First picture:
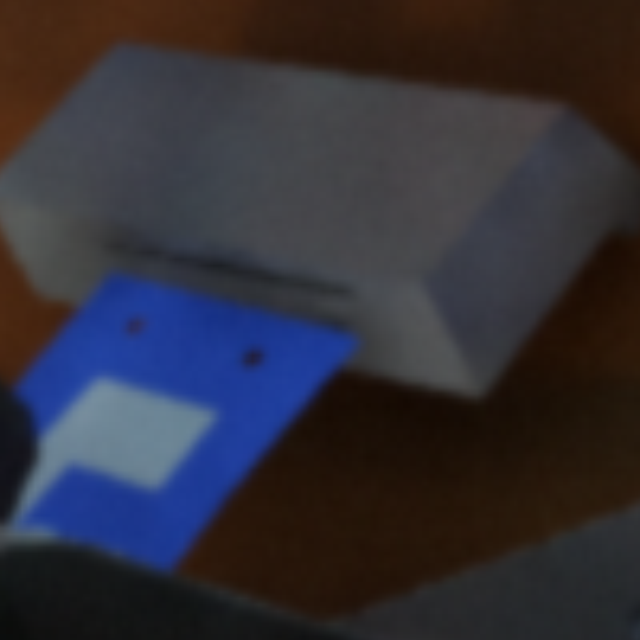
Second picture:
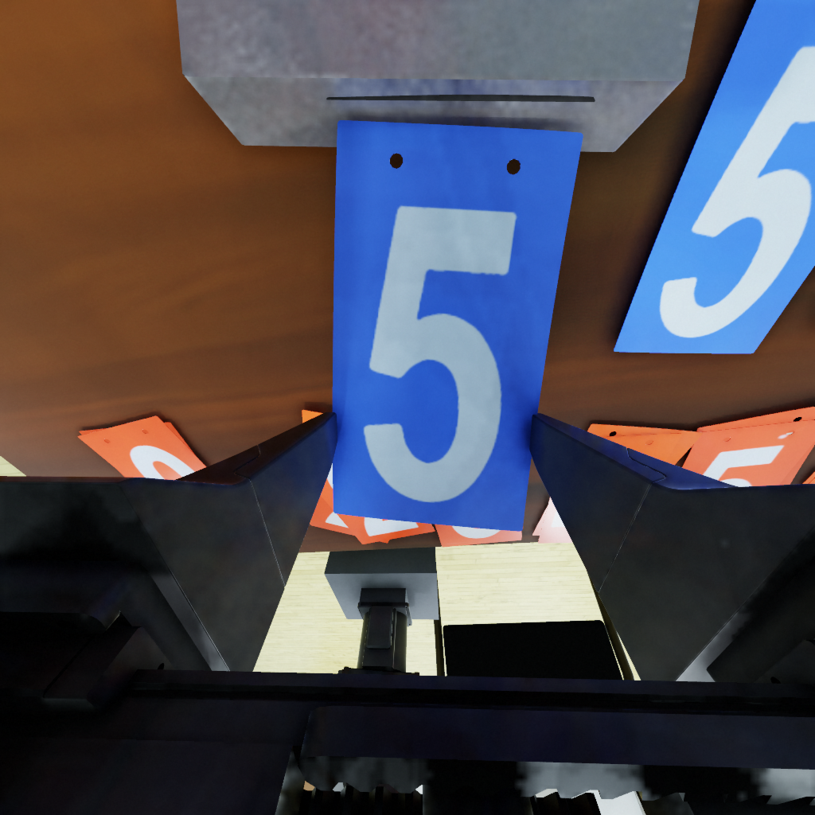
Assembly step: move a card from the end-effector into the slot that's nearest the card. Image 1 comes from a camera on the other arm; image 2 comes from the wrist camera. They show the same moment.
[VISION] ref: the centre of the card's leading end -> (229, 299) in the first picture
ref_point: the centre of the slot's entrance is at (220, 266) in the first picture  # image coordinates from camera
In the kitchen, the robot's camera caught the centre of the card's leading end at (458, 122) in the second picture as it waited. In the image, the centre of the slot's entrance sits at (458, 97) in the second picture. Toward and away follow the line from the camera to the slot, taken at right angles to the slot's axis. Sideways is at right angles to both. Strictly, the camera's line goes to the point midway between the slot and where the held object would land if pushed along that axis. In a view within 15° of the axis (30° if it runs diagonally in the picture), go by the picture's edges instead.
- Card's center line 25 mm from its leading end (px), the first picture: (151, 394)
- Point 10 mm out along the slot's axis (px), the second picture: (455, 136)
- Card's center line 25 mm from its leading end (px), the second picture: (451, 210)
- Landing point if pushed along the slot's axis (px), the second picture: (458, 114)
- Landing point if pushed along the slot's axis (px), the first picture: (236, 290)
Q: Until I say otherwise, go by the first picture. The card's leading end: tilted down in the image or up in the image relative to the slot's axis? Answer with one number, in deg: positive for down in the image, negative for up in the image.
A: 0
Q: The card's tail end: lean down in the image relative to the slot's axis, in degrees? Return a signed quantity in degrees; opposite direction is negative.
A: 0
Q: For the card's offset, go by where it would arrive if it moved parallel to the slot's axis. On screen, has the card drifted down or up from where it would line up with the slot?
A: Down
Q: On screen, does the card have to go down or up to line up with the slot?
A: Up
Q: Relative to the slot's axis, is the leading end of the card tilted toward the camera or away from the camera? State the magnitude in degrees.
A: 1 degree toward
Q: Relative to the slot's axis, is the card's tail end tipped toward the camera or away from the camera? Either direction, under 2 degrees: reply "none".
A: none
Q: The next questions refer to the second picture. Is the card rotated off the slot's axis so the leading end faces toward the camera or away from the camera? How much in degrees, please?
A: 0 degrees
